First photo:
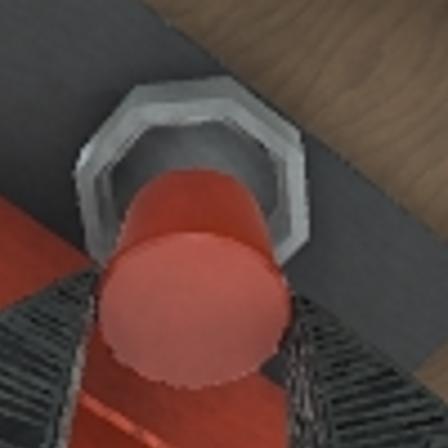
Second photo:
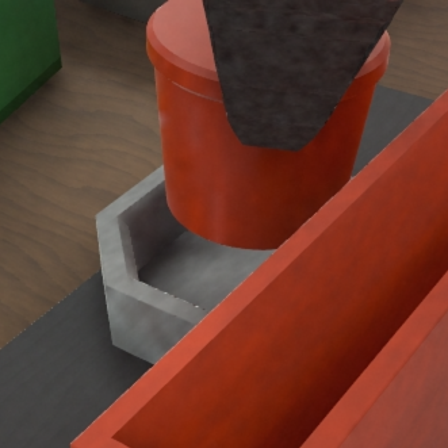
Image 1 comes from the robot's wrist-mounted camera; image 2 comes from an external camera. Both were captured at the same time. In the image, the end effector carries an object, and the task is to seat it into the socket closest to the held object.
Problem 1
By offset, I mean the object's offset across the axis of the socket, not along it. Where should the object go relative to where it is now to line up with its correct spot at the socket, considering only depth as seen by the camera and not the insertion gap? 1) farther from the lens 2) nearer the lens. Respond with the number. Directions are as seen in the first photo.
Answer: 2
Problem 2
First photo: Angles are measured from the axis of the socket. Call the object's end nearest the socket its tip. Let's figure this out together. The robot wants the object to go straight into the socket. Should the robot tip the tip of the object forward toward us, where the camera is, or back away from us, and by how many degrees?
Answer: Back away from us, 4 degrees.
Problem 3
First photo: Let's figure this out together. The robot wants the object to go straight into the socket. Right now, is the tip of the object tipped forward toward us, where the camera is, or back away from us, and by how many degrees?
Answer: Forward toward us, 4 degrees.
